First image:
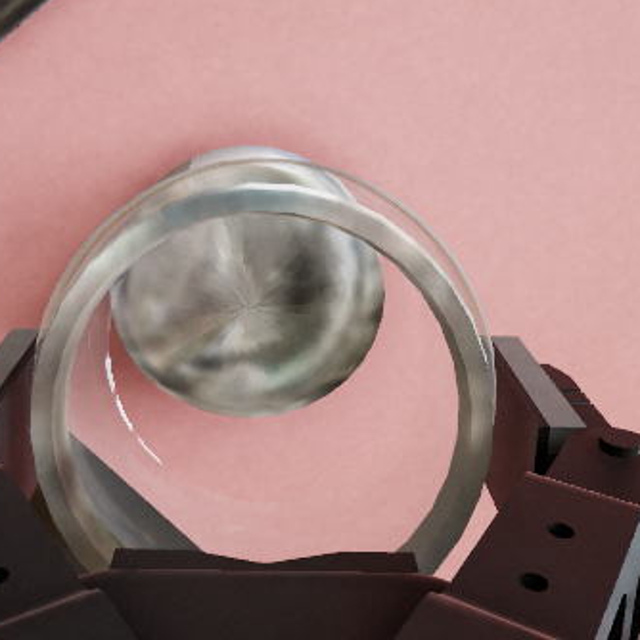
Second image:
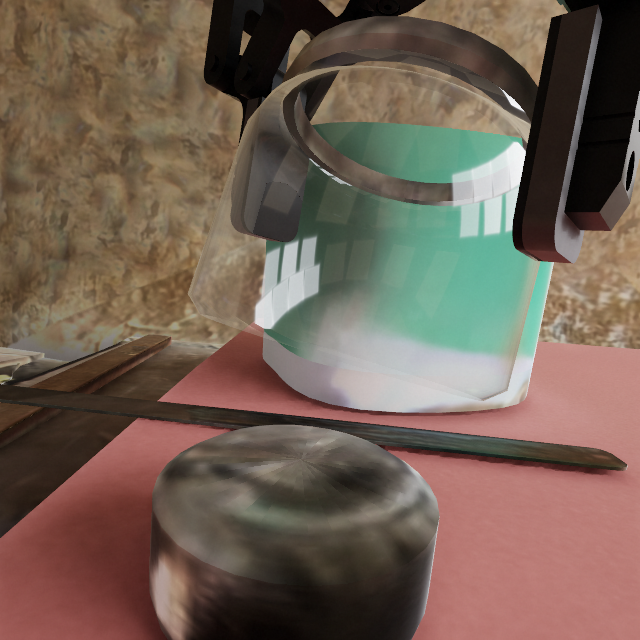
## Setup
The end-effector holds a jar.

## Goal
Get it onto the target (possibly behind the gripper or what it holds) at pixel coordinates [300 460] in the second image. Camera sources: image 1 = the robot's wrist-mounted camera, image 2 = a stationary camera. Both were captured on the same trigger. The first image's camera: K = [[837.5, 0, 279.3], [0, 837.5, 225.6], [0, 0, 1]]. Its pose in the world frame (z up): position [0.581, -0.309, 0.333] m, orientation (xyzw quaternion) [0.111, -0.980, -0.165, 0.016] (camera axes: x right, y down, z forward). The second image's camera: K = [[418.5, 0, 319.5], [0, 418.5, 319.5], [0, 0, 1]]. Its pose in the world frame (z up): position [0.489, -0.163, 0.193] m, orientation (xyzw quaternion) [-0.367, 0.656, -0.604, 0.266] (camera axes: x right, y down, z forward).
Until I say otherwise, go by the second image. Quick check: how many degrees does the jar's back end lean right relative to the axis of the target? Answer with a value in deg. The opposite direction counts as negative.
11
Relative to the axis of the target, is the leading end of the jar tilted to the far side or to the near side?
Near side
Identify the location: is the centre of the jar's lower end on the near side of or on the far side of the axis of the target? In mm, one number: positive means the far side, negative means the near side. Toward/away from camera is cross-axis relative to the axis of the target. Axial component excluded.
-1
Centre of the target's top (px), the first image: x=245, y=306
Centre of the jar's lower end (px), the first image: x=267, y=346
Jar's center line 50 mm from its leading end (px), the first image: x=263, y=399
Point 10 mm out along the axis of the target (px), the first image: x=243, y=324
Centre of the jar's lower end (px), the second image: x=338, y=358
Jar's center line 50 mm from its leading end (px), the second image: x=394, y=170
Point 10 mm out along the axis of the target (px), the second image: x=304, y=422
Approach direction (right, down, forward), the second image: [-0.09, 0.99, 0.13]
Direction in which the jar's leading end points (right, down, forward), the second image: [-0.29, 0.95, -0.10]
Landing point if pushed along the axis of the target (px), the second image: x=327, y=465
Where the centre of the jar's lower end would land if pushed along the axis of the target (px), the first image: x=269, y=294
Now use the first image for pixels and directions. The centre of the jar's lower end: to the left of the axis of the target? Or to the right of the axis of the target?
Right
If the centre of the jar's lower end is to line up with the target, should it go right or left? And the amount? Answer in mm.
Left, 6 mm
